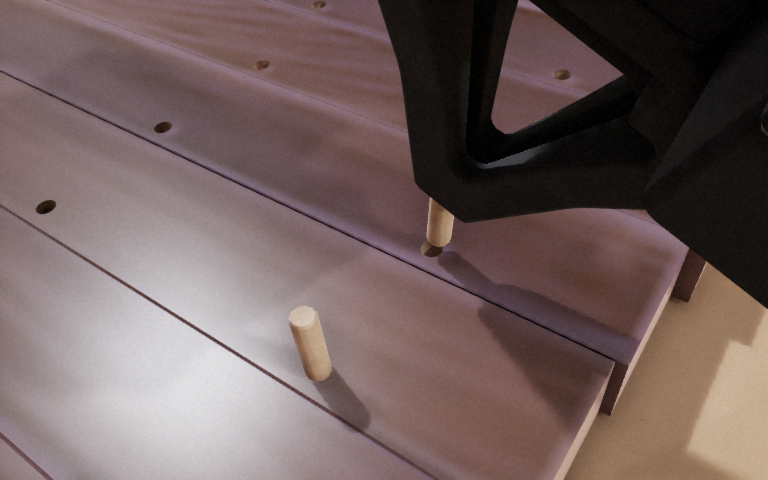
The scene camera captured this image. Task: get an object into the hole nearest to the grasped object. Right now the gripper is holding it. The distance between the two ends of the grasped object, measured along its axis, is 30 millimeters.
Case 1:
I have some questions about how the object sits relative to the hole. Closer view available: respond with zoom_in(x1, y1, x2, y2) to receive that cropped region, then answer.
zoom_in(380, 190, 480, 290)
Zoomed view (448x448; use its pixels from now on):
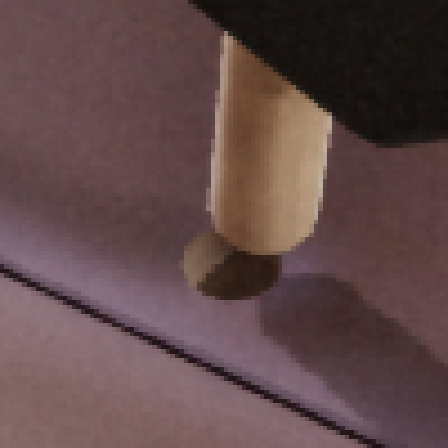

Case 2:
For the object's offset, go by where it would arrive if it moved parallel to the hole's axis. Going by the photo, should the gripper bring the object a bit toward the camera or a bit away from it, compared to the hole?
A bit away from the camera, 0.7 mm.

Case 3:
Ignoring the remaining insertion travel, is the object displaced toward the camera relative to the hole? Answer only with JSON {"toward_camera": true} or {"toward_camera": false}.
{"toward_camera": true}

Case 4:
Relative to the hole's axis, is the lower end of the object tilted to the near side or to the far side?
Far side

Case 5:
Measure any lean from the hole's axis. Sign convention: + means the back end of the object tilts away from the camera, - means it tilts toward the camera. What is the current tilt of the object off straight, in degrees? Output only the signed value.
-4

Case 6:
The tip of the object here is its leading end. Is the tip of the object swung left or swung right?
It's swung left.
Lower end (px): [262, 218]
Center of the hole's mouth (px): [232, 262]
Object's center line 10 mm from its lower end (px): [276, 96]
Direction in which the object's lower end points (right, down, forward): [0.00, 0.61, 0.80]

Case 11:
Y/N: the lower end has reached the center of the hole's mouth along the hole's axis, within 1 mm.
No
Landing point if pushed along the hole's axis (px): [263, 271]
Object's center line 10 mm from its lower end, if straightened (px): [258, 84]
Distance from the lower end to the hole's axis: 0.18 cm
